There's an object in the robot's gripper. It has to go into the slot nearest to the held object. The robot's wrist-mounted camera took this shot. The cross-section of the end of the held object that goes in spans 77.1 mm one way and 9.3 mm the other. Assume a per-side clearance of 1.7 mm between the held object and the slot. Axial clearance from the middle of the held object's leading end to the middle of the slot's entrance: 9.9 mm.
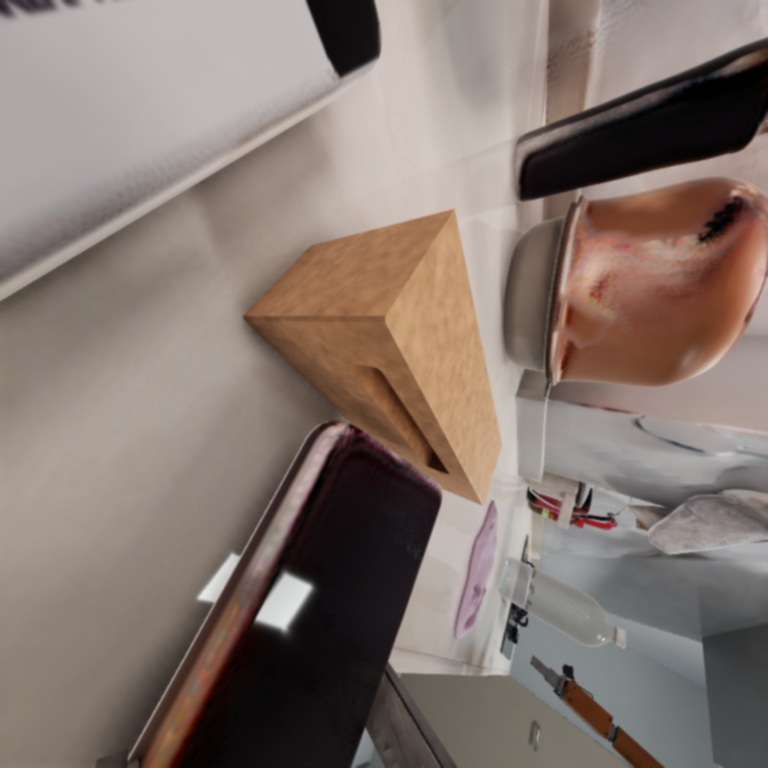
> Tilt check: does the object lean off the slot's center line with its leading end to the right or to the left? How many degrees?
2° left
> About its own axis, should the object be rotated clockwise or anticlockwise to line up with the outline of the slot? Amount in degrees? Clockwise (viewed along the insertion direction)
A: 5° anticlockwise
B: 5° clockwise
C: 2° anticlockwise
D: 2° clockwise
B
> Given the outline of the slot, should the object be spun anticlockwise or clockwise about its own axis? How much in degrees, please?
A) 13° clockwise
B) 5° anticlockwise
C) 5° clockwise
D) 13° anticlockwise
C
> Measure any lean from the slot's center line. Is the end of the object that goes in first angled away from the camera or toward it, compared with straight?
toward
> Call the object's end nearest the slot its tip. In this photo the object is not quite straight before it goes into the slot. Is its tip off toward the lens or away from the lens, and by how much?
Toward the lens, 5°
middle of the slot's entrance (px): (410, 433)
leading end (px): (400, 457)
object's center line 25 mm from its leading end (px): (370, 528)
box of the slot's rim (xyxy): [343, 362, 450, 475]
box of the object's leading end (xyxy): [330, 414, 444, 485]
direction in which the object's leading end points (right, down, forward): [0.41, -0.85, 0.33]
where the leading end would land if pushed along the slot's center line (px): (411, 433)
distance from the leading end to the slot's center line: 0.3 mm
